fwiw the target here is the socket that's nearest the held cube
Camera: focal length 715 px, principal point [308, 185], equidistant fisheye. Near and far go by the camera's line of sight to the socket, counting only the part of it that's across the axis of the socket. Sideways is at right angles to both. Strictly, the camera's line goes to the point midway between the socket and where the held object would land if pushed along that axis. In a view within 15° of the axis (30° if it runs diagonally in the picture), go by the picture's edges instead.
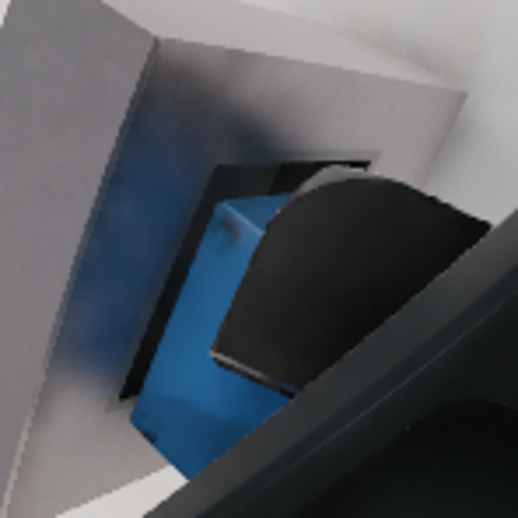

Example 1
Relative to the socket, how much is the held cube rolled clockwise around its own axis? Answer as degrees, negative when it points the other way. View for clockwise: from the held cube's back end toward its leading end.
0

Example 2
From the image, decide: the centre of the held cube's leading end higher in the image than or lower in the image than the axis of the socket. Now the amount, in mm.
Lower, 3 mm
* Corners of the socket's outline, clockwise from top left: [214, 164], [372, 159], [277, 344], [117, 402]

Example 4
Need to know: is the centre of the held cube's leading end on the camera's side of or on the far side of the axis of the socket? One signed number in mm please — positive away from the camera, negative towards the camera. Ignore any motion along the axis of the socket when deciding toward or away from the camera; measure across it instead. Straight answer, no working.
4

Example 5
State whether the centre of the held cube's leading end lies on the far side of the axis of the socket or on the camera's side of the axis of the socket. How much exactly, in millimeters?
Far side, 4 mm

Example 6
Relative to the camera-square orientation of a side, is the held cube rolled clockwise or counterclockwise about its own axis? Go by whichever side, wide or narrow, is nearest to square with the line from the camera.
Counterclockwise
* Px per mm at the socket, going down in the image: 5.1
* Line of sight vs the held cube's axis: 65°
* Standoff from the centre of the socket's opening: 2 mm
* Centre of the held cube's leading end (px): [253, 297]
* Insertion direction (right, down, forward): [-0.73, -0.52, 0.45]
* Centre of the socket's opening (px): [252, 274]
